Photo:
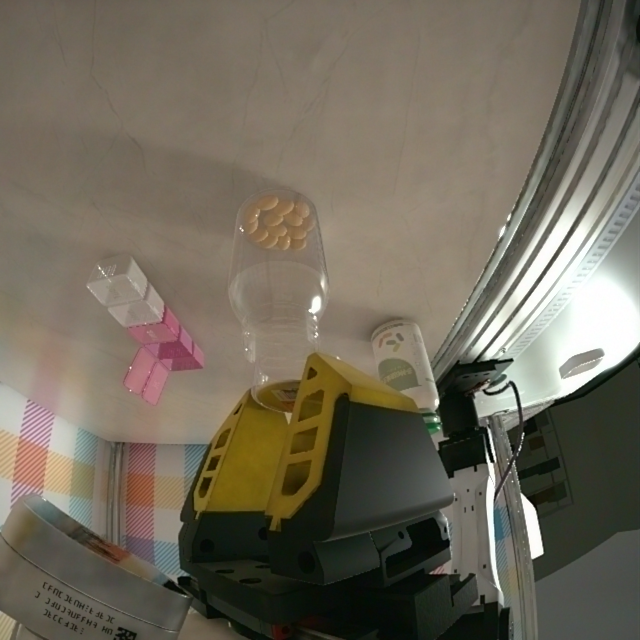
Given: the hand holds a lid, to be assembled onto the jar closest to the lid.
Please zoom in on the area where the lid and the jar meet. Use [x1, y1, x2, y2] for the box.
[180, 250, 390, 460]
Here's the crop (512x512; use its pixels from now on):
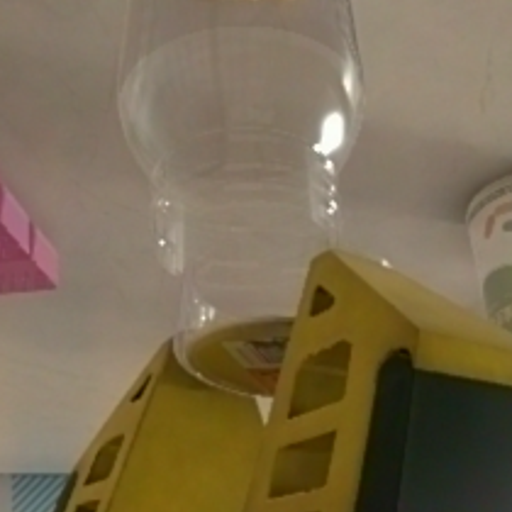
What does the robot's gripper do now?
Swing the lid's back end 7° to the right and 2° further from the camera, pivoting on its leading end. Move the lid 8 mm to the left and 3 mm nearer to the camera. Then push it straight on.
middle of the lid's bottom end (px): (291, 286)
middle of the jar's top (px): (246, 250)
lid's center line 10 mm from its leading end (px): (288, 338)
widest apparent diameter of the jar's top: 188 px
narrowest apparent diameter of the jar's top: 89 px
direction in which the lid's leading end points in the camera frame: [0.03, -0.80, 0.59]
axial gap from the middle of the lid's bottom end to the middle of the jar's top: 6 mm
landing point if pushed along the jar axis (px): (289, 256)
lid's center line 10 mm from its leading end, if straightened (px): (295, 339)
